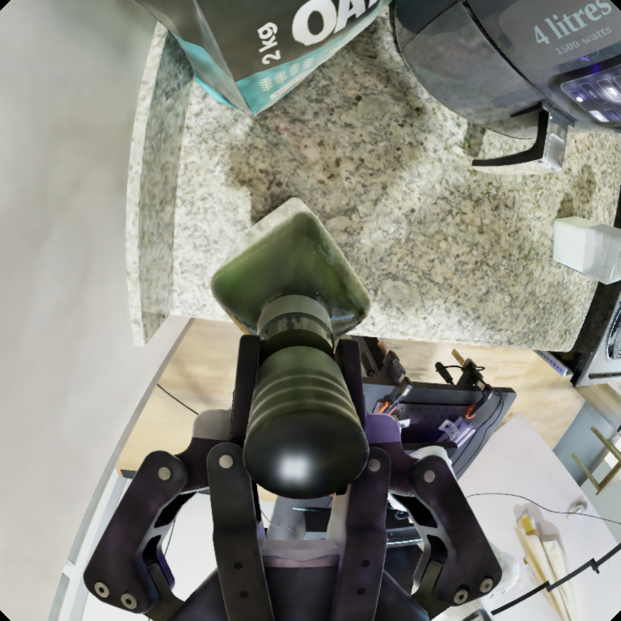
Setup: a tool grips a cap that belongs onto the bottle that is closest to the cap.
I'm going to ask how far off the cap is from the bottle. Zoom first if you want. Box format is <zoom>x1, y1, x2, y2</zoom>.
<zoom>210, 270, 450, 510</zoom>
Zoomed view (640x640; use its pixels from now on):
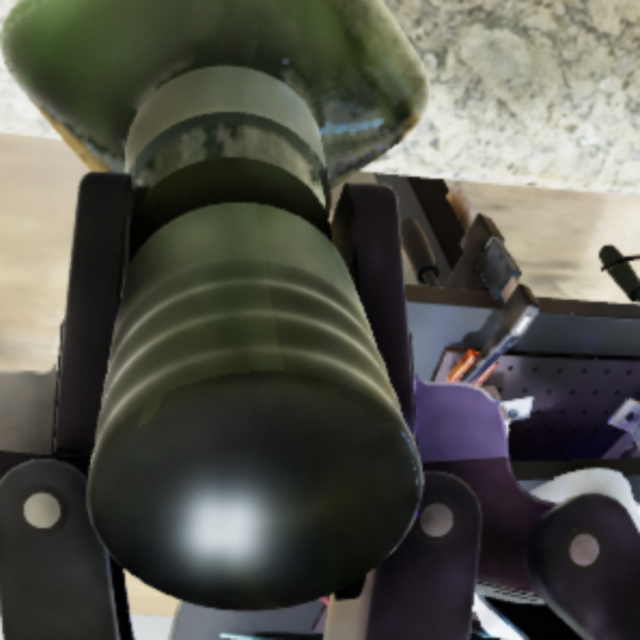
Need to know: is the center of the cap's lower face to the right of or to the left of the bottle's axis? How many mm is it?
Right, 0.4 mm
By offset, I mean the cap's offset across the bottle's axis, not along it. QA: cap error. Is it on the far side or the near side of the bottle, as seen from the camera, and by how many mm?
Far side, 5.9 mm
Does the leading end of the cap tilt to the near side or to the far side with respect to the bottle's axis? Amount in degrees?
Far side, 9 deg
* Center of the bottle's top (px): x=230, y=248
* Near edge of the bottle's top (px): x=223, y=156
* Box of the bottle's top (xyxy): [126, 156, 332, 327]
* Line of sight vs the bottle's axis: 34 deg
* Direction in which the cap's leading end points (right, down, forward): [-0.08, -0.26, 0.96]
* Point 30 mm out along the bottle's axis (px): x=241, y=410
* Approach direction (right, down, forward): [-0.08, -0.40, 0.91]
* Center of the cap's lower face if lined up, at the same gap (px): x=231, y=274
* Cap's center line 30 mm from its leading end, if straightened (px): x=251, y=490
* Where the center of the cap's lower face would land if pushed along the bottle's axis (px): x=235, y=283
